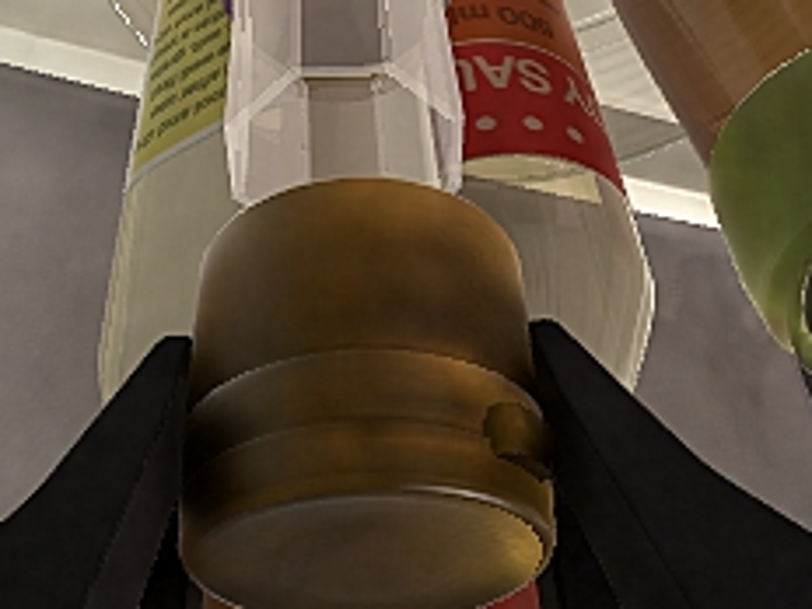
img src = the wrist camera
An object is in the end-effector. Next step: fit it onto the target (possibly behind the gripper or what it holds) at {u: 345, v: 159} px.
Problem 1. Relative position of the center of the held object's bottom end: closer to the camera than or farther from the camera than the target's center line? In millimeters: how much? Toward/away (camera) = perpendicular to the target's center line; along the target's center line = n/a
farther, 4.3 mm

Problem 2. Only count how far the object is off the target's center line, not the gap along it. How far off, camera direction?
4.3 mm too far from the camera.

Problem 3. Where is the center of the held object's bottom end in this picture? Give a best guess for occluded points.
[359, 282]

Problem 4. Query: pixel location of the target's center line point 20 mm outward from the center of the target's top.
[351, 292]

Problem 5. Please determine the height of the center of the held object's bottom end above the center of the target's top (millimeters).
14.9 mm
